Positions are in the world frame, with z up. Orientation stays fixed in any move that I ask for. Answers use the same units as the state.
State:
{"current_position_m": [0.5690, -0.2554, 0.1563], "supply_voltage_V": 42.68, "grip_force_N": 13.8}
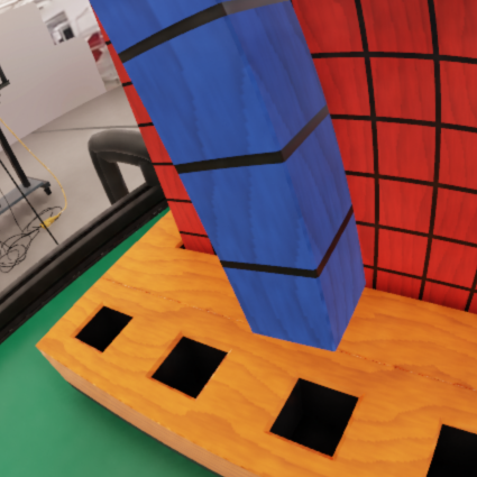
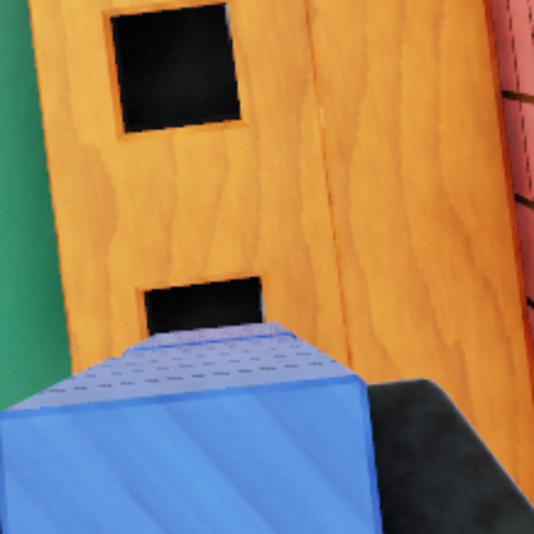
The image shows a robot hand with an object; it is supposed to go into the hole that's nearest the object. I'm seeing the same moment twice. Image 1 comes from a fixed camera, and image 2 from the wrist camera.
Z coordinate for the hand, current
0.1563
